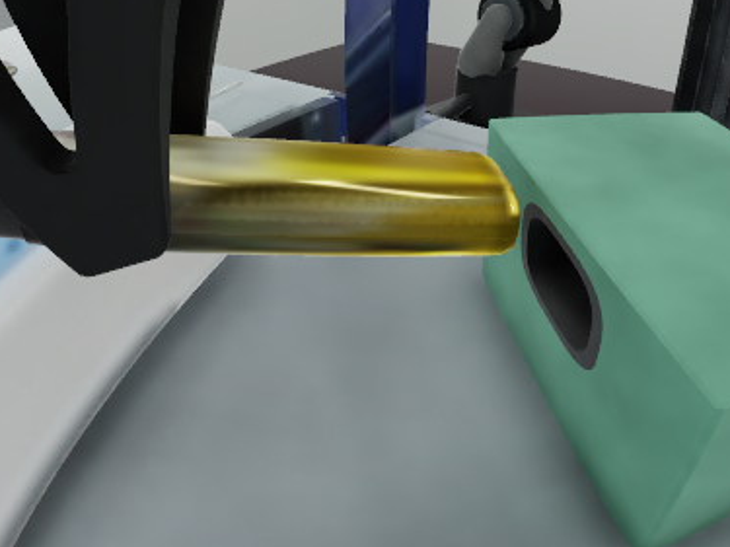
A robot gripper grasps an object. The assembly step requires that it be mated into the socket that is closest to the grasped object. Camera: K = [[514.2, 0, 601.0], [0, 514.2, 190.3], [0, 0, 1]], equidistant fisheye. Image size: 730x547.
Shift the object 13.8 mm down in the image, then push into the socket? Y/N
No. Tilt the object's rear end 7° down in the image and 6° away from the camera, pivoting on its leading end. Then make that move, and push it straight in.
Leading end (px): (500, 200)
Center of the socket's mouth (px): (555, 281)
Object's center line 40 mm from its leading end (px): (233, 191)
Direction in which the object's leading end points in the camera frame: [0.84, 0.04, 0.54]
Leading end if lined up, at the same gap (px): (514, 288)
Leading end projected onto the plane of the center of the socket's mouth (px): (541, 196)
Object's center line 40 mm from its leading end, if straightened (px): (239, 229)
